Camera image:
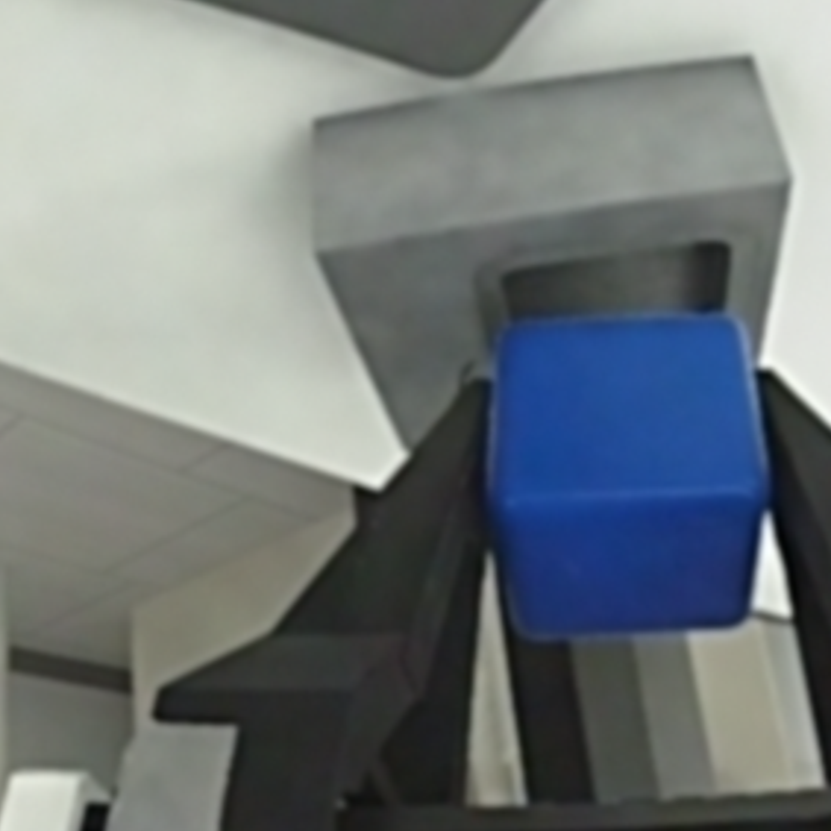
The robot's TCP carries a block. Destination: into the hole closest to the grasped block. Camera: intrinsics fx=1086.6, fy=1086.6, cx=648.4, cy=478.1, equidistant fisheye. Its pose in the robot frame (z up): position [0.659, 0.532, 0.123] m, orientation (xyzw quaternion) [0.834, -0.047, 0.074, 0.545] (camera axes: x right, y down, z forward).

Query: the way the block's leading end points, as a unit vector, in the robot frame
[0.12, -0.26, -0.96]

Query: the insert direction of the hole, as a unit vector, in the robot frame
[0.00, 0.00, -1.00]

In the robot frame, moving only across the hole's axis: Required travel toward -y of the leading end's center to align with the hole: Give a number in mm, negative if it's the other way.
+4.4

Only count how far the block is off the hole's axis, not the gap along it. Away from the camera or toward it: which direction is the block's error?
Toward the camera.

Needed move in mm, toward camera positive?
-4.5 mm

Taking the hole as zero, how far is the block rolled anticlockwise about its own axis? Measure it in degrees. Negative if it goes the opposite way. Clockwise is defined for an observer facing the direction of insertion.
-1

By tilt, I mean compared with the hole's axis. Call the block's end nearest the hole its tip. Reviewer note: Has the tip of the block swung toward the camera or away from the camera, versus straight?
The tip has swung 16° away from the camera.

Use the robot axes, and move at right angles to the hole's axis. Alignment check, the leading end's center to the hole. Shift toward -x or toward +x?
+x

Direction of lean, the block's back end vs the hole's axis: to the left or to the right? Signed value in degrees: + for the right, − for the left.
-6

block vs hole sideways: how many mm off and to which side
1.8 mm, left

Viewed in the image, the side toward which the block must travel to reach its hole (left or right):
Right
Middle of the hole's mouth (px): (618, 317)
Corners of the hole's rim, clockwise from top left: (494, 271), (734, 236), (720, 356), (519, 387)
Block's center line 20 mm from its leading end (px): (626, 480)
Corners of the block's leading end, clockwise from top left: (501, 316), (737, 306), (725, 457), (522, 465)
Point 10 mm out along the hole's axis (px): (626, 362)
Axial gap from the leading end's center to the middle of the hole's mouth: 18.1 mm
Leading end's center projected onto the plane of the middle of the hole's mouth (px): (606, 306)
